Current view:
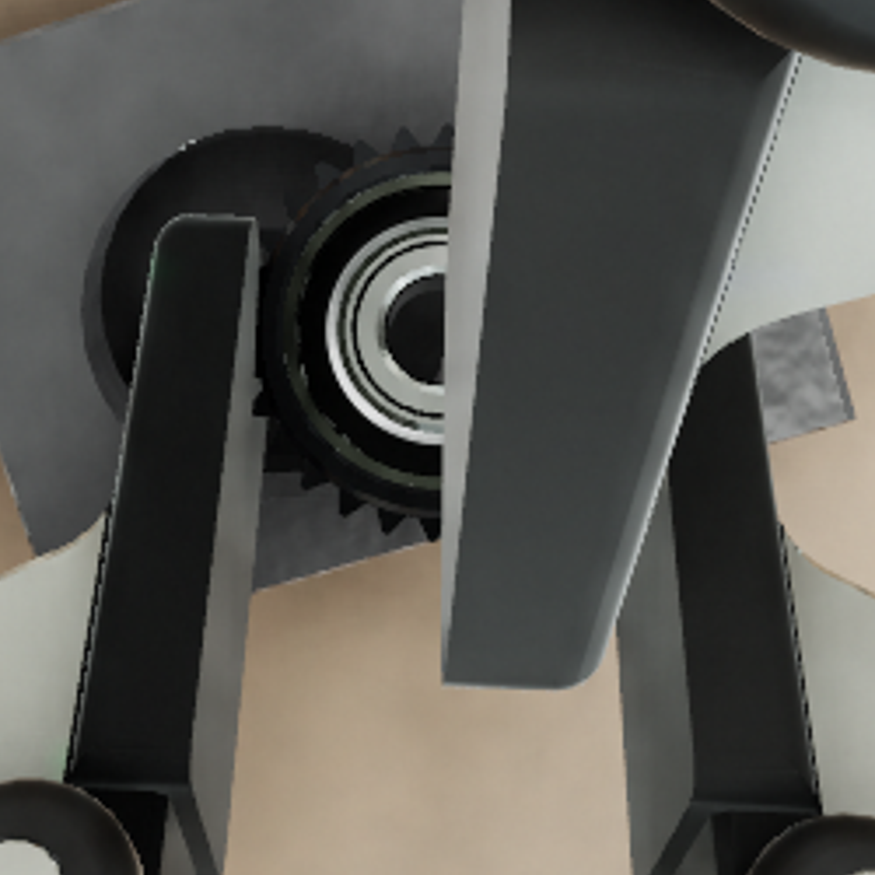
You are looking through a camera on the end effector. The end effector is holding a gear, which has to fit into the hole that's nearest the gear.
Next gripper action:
Tilt the gear's back end 14 degrees toward the bottom of the picture, pivoting on its leading end. Move the gear 13.3 mm to the left and 0.9 mm toward the top of the picture. Then guide it straight in.
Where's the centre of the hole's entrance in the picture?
[268, 315]
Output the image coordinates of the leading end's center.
[436, 339]
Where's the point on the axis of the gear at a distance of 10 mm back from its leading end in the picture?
[439, 330]
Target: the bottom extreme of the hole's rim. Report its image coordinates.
[270, 498]
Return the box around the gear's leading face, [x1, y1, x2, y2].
[250, 154, 624, 529]
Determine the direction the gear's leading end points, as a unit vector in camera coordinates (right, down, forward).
[0.03, 0.12, 0.99]
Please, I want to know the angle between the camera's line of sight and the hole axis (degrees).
11 degrees
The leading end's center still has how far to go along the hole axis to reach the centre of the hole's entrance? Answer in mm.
Unclear from nearly end-on: about 0 to 7 mm. A look from the side would settle it.
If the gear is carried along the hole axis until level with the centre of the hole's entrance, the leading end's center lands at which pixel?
[435, 328]
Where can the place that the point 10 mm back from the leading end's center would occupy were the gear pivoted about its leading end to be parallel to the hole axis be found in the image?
[439, 366]
